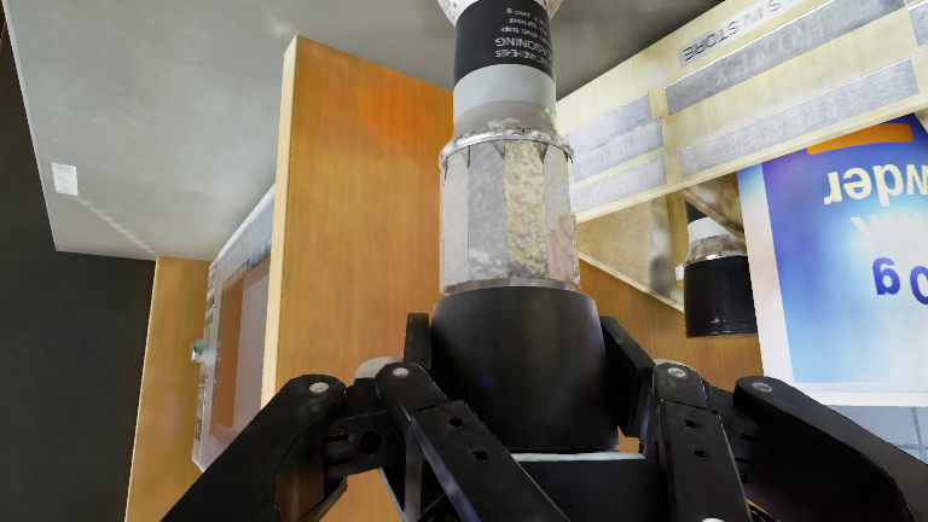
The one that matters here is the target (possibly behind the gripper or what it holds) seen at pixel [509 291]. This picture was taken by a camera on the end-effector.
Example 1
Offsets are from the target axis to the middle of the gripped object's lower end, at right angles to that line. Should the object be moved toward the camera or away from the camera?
away from the camera
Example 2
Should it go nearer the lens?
No
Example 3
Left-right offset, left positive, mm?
-1 mm
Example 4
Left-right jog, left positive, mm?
1 mm
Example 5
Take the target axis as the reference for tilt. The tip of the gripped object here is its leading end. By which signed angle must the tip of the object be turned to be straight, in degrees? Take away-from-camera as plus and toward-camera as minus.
-4°
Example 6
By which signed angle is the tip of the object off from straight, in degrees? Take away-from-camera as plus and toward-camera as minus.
+4°
